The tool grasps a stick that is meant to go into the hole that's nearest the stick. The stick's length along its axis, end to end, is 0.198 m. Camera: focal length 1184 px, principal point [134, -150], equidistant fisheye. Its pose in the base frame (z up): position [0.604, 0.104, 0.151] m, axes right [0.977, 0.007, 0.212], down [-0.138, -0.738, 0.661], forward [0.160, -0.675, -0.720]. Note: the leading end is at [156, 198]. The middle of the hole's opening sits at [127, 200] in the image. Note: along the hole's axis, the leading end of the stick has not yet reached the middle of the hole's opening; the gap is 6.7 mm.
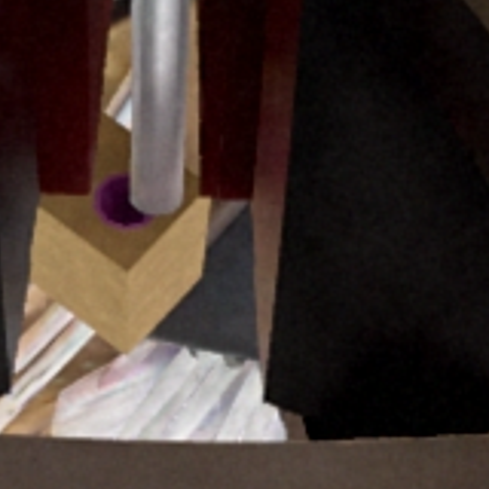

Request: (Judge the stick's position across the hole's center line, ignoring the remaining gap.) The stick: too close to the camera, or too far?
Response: Too close

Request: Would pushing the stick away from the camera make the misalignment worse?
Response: No

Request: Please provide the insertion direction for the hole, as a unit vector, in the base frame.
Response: [0.00, -1.00, 0.00]

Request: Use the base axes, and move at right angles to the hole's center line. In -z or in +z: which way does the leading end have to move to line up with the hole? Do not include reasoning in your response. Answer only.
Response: -z

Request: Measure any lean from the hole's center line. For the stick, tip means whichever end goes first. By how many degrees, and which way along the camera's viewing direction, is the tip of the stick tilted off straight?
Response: 15° toward the camera

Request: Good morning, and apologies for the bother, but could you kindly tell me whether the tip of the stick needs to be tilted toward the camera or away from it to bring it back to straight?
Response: Away

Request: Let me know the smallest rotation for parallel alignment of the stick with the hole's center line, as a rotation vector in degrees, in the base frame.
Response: [15, 0, 3]

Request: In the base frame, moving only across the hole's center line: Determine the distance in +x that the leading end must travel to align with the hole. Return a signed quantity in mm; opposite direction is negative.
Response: -3.1

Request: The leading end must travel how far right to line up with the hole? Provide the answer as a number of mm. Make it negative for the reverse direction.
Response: -4.0

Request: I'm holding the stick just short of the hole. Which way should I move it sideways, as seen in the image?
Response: Left.
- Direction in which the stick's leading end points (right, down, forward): [-0.01, 0.89, 0.45]
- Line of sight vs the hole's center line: 31 deg
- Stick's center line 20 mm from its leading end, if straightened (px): [159, 113]
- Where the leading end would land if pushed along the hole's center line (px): [155, 222]
